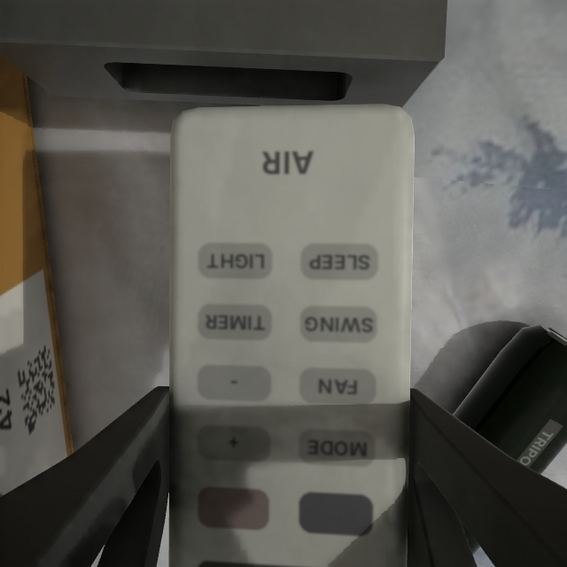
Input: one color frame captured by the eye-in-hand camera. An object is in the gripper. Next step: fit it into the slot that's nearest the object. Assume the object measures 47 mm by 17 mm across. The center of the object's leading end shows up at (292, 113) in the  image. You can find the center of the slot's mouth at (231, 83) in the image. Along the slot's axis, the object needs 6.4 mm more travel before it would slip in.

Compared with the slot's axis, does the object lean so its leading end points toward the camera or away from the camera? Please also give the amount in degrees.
away, 1°

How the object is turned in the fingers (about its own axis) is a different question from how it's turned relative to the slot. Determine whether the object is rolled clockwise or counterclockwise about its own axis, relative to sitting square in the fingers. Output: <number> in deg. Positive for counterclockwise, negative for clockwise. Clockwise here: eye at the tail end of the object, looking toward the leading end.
7

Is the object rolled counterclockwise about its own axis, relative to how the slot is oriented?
yes

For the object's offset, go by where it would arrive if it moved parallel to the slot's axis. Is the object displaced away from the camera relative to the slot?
No

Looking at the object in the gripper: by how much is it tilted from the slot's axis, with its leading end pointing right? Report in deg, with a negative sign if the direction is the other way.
-2

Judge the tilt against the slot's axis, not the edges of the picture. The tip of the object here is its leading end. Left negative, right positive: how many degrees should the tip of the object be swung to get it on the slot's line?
2°

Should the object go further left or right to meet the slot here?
left

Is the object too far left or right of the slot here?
right

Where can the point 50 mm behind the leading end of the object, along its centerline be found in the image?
(289, 360)

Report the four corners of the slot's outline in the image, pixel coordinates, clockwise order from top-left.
(98, 61), (354, 72), (343, 101), (126, 92)

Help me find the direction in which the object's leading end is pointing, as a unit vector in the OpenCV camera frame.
[0.01, -1.00, -0.03]

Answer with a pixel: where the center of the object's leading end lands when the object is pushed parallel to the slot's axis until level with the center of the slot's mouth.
(293, 81)

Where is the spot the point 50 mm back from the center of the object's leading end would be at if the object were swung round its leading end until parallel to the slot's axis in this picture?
(282, 359)
